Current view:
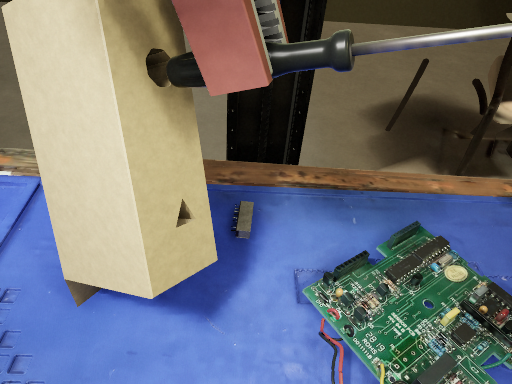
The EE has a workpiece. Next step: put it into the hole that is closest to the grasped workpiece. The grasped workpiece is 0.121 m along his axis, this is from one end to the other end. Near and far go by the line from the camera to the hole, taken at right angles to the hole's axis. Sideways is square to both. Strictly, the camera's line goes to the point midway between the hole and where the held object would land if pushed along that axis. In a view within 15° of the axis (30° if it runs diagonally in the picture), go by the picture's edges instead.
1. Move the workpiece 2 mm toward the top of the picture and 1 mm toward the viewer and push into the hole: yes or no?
No. Swing the workpiece's back end 6° toward the top of the picture and 9° toward the viewer, pivoting on its leading end. Then make that move, and guide it straight in.
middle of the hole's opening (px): (160, 68)
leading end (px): (172, 72)
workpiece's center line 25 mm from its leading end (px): (239, 64)
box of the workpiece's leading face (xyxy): [163, 58, 180, 87]
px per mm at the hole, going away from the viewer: 2.1
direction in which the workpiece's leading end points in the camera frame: [-0.92, -0.02, 0.40]
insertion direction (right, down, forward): [-0.83, 0.00, 0.56]
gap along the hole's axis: 4 mm
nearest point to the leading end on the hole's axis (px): (168, 66)
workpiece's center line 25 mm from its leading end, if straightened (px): (231, 57)
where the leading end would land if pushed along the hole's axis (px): (164, 74)
